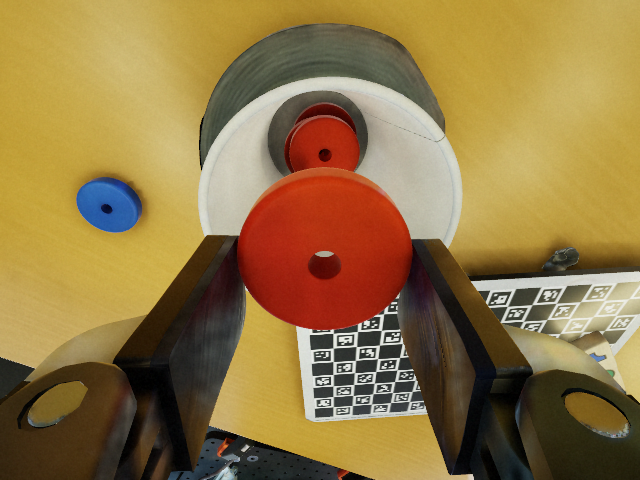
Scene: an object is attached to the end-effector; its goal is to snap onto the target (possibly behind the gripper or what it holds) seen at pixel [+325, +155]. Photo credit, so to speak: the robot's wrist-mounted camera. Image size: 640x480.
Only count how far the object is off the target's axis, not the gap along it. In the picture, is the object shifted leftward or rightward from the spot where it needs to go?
It's shifted leftward.
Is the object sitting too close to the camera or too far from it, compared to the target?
Too close
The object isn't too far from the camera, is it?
No, it isn't.
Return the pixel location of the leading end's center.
(324, 243)
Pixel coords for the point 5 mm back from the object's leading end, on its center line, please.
(324, 254)
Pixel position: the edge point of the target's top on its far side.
(330, 187)
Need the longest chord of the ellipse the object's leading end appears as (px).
158 px
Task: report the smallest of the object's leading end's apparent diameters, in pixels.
140 px
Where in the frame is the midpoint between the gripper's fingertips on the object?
(323, 274)
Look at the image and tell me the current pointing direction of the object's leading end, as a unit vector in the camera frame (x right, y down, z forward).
[0.00, -0.45, 0.89]
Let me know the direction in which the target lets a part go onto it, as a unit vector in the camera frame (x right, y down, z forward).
[-0.05, -0.52, 0.85]
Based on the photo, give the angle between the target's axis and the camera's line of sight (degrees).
18°
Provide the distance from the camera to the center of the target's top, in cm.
17.7 cm
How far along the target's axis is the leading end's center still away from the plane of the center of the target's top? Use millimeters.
103.8 mm
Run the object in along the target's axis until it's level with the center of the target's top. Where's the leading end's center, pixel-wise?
(310, 133)
